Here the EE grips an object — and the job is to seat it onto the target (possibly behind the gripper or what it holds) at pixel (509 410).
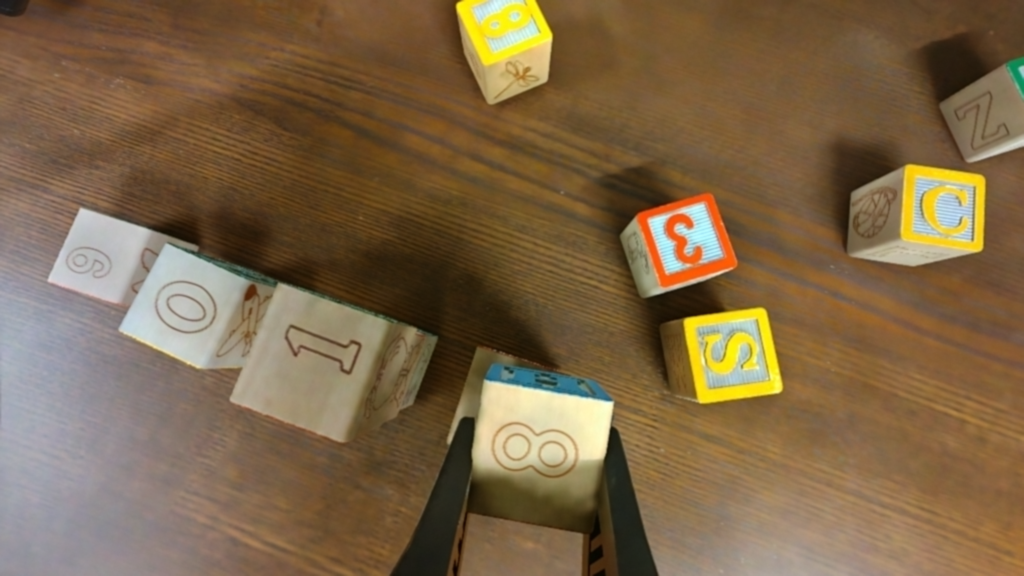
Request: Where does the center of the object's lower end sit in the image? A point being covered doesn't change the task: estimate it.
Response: (535, 423)
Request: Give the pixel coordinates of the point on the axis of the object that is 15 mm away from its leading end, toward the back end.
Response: (536, 438)
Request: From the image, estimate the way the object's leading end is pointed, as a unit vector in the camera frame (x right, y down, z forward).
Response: [0.03, 0.04, 1.00]
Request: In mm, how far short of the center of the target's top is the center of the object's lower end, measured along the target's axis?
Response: Unclear from nearly end-on: probably 0 to 7 mm. A look from the side would settle it.
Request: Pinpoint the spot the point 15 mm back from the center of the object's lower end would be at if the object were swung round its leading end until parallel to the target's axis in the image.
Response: (537, 432)
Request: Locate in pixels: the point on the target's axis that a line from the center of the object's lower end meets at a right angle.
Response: (509, 411)
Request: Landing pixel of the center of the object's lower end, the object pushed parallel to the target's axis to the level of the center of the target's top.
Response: (535, 422)
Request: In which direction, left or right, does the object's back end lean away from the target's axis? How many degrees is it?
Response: 1° left
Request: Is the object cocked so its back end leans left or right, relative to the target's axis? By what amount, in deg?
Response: 1° left
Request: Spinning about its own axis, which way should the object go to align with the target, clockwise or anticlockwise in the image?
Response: It should go clockwise.
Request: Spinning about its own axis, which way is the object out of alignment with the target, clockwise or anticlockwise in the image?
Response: It's out anticlockwise.
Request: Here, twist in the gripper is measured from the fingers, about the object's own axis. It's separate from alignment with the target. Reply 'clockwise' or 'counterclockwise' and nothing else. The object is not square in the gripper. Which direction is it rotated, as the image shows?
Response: clockwise
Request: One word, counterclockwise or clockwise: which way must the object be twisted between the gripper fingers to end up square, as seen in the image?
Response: counterclockwise
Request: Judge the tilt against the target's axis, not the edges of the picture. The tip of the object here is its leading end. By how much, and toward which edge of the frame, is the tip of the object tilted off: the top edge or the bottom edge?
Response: 6° toward the top edge
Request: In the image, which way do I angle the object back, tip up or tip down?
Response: Tip down
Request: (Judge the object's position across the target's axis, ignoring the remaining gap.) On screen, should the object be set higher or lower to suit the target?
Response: higher
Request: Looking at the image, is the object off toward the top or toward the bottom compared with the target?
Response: It's off toward the bottom of the image.
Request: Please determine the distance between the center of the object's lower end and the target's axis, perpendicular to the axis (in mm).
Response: 8.2
